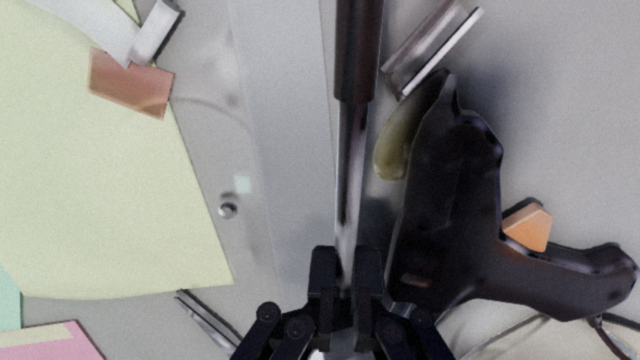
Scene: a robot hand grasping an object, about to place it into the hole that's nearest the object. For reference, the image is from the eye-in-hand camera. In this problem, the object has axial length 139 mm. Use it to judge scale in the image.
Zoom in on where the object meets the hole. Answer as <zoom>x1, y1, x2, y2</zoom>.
<zoom>280, 230, 390, 340</zoom>
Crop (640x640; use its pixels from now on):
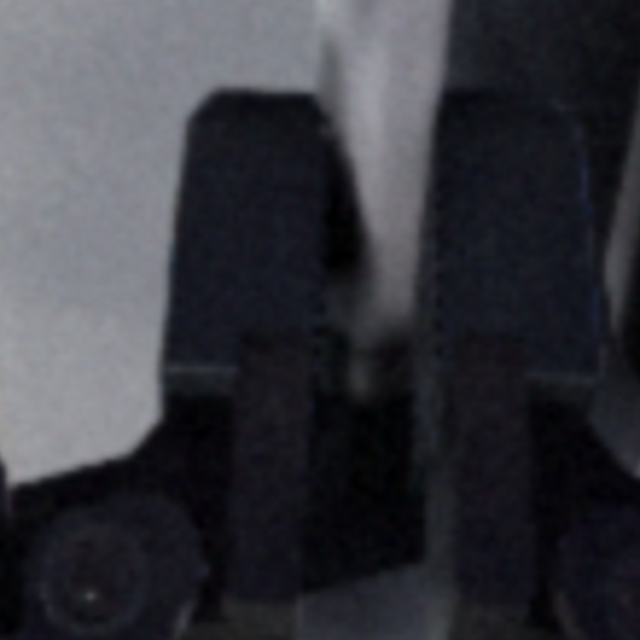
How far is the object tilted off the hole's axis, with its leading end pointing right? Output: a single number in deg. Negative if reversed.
-1
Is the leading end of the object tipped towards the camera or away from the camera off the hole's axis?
Towards
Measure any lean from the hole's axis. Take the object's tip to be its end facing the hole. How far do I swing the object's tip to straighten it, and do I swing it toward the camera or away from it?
8°, away from the camera
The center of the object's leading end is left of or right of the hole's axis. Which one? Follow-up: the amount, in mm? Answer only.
2 mm left
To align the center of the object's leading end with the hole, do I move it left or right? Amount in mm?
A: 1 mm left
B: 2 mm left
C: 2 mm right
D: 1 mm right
C
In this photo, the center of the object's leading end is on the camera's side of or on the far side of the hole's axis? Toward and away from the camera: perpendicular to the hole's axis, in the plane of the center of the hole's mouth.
Far side
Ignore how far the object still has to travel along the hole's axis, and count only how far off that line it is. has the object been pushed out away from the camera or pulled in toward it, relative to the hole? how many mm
pushed out away from the camera, 3 mm
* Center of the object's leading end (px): (362, 368)
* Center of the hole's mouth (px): (381, 450)
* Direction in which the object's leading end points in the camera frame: [0.01, 0.78, 0.63]
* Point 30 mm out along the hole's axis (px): (391, 238)
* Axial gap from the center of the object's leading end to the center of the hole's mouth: 6 mm
